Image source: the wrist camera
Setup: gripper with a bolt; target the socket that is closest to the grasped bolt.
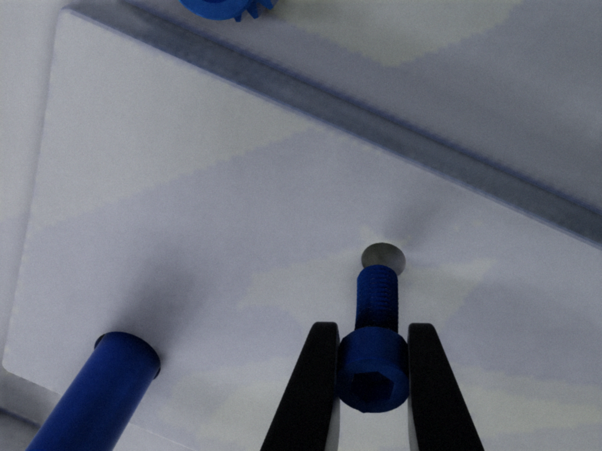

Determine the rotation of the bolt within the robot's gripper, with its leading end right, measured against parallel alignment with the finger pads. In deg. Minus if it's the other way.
1
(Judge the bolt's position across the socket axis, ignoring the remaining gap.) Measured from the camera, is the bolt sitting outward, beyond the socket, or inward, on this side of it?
Inward
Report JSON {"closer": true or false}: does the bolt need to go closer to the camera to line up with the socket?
{"closer": false}
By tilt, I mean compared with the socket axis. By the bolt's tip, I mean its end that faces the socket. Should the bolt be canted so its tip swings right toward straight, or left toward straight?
Right
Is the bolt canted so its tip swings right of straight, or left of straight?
Left
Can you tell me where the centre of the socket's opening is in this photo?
(383, 261)
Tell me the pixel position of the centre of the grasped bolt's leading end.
(377, 278)
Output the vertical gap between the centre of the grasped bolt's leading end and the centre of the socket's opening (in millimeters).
6.8
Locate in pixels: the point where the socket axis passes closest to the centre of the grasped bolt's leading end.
(379, 281)
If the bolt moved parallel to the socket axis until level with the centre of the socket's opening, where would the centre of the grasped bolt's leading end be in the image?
(381, 258)
